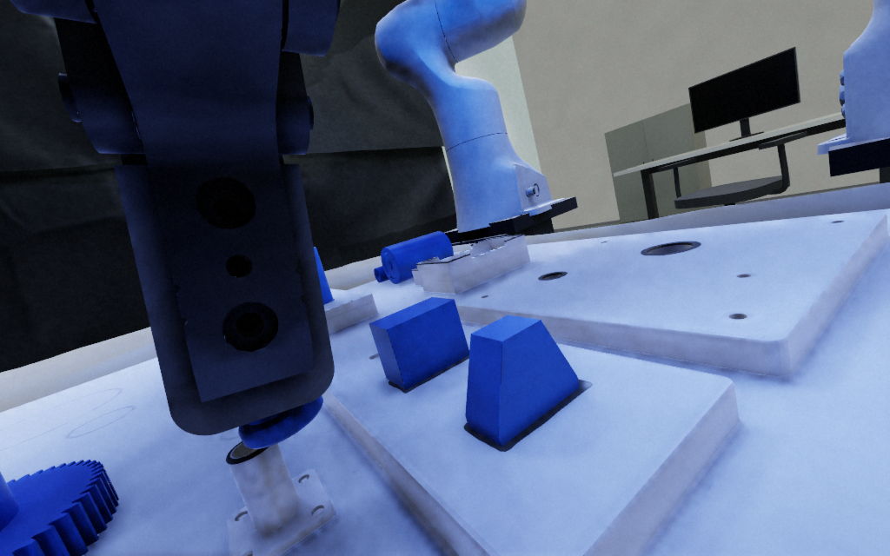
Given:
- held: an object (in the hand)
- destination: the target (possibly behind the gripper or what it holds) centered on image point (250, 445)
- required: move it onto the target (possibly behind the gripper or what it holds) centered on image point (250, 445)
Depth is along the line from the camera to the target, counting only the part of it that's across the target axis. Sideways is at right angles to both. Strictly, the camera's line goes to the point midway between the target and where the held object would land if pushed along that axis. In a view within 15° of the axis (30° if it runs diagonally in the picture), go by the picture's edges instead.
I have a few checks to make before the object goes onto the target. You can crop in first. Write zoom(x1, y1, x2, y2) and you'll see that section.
zoom(180, 336, 400, 556)
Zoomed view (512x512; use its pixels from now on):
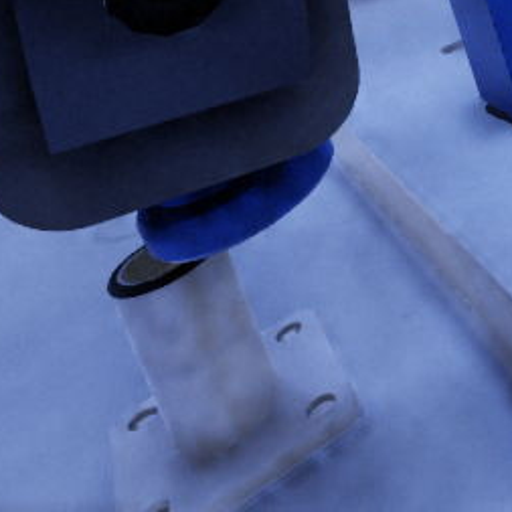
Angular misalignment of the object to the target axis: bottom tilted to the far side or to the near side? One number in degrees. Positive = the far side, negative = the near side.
0
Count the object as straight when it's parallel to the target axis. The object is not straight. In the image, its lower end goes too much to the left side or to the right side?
right
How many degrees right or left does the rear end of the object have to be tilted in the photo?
5° right.
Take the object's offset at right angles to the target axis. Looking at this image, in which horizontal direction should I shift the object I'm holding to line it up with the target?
To the left.
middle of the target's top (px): (164,254)
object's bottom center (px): (248,199)
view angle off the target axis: 67°
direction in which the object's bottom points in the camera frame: [0.32, 0.92, 0.21]
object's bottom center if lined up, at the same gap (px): (154,231)
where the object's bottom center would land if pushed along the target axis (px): (256,221)
